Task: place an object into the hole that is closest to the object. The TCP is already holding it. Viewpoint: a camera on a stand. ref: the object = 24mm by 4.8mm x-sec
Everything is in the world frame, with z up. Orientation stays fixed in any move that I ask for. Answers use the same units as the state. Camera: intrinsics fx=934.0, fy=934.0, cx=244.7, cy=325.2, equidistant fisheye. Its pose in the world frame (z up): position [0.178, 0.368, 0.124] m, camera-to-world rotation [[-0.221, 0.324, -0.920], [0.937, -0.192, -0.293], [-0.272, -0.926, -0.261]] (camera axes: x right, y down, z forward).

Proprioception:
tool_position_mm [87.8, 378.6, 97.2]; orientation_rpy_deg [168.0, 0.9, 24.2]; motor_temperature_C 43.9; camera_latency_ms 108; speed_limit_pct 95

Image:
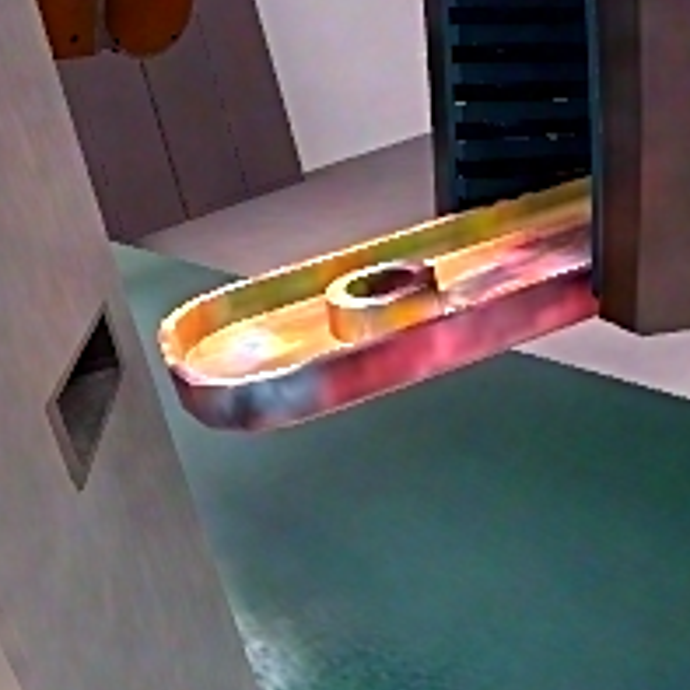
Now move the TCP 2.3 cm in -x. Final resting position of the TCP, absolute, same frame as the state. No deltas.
[64.8, 378.6, 97.2]
